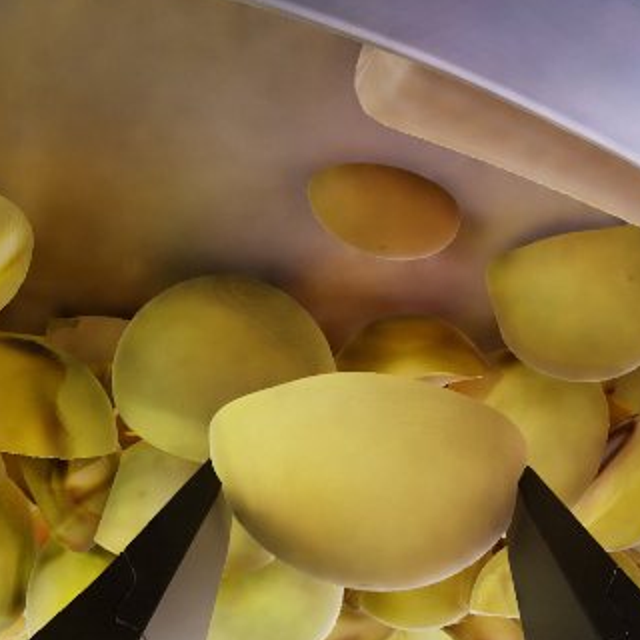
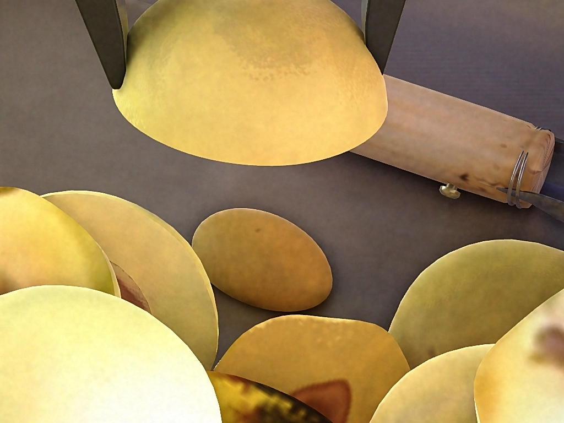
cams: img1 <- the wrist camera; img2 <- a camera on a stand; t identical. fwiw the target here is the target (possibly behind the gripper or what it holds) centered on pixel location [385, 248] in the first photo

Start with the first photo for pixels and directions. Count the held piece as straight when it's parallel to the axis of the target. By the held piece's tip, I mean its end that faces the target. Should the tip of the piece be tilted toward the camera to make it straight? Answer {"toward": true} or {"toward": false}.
{"toward": true}
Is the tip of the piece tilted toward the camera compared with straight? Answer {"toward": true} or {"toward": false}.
{"toward": false}
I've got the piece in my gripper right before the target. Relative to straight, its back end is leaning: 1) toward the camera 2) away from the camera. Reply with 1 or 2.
1
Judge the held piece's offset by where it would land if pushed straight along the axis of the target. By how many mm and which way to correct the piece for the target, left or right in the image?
3.7 mm right
